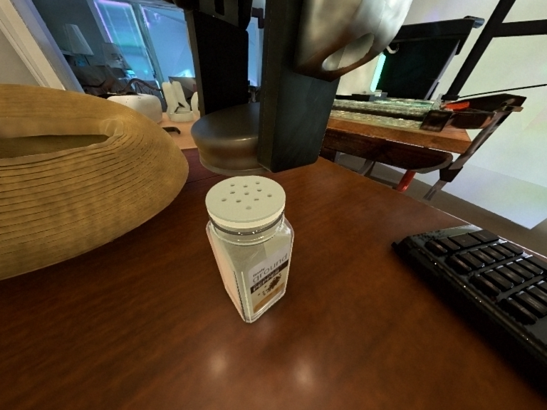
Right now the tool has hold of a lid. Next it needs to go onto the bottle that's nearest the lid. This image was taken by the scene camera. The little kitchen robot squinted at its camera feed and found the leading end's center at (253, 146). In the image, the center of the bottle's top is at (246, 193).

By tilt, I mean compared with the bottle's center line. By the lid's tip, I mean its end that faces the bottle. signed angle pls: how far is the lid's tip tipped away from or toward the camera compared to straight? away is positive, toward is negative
+6°
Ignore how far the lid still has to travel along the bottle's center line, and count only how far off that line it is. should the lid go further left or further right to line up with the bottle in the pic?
further left
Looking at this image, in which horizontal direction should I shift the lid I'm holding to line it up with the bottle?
To the left.
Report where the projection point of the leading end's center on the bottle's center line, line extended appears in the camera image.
(242, 148)
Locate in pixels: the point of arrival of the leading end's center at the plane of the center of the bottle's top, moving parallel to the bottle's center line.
(255, 191)
